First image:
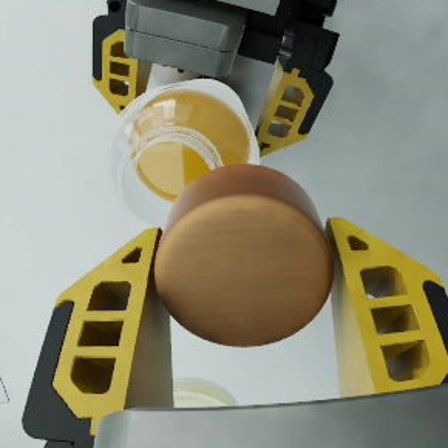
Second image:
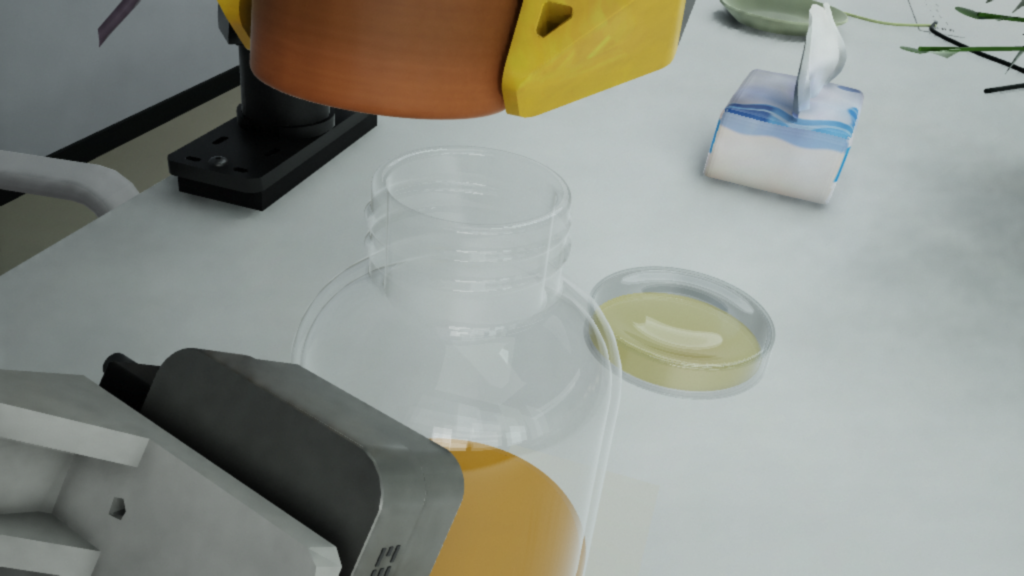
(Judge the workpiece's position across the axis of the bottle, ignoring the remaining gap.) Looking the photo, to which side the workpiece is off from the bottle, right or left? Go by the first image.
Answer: Right
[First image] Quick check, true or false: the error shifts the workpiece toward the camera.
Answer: False
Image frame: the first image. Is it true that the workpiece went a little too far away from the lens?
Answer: Yes
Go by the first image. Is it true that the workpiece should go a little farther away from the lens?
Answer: No
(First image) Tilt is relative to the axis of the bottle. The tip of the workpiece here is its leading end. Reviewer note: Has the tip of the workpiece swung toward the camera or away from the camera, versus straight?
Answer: The tip has swung 7.8° toward the camera.
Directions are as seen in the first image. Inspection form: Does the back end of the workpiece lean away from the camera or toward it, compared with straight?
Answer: The back end leans 7.8° away from the camera.
